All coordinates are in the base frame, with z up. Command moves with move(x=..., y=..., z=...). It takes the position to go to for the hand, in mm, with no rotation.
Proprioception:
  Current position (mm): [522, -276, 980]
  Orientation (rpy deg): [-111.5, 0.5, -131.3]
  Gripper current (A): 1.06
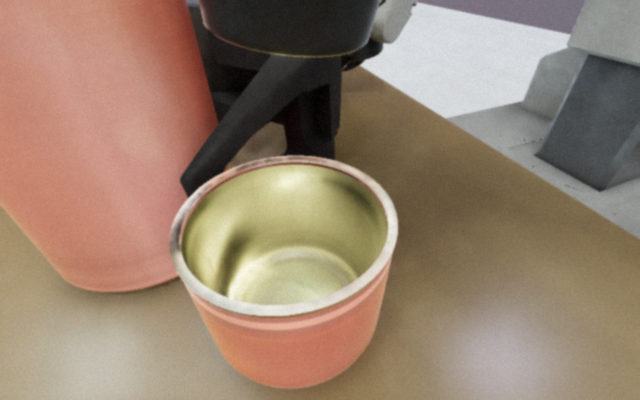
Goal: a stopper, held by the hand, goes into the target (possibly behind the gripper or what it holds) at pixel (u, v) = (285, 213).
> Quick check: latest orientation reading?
[-111.5, 0.5, -131.3]
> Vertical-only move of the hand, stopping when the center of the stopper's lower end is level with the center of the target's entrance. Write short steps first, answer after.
Now at [522, -276, 980]
Move by [0, 0, -47]
x: 522 + 0 = 522
y: -276 + 0 = -276
z: 980 - 47 = 933
Final answer: move(x=522, y=-276, z=933)
